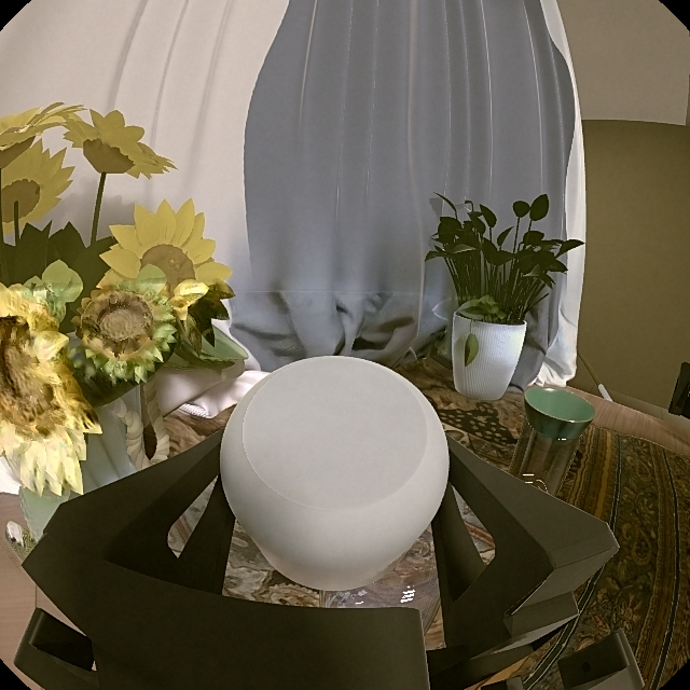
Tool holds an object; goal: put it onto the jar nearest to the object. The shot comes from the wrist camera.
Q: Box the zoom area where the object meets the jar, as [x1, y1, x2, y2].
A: [120, 250, 550, 680]
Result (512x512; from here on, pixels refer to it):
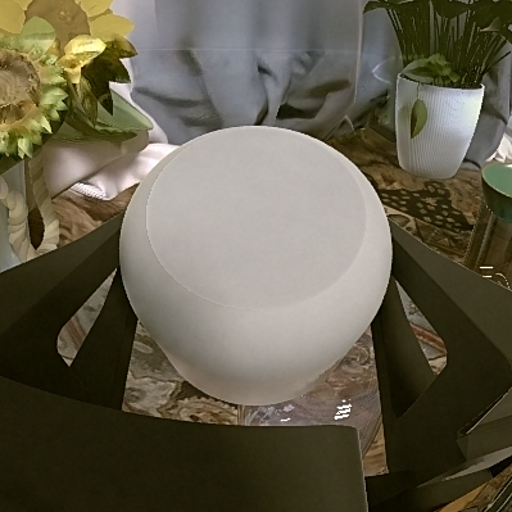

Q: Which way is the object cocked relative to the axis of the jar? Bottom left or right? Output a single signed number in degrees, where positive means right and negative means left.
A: -3.0

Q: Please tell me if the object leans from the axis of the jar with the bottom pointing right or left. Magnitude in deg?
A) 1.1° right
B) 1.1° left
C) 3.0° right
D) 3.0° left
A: D

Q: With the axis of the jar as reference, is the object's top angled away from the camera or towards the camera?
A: towards

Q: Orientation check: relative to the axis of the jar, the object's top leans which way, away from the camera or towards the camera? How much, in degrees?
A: towards, 24.7°

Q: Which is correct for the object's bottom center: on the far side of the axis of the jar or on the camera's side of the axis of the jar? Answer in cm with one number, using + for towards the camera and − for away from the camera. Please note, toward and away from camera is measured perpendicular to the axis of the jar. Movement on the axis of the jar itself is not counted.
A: 0.68
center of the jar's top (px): [326, 344]
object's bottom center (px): [255, 309]
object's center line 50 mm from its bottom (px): [255, 243]
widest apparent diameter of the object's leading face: 197 px
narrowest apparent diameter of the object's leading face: 177 px
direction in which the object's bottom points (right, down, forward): [-0.03, 0.75, 0.66]
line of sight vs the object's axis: 19.3°
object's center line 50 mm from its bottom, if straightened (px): [259, 187]
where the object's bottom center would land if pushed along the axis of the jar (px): [253, 349]
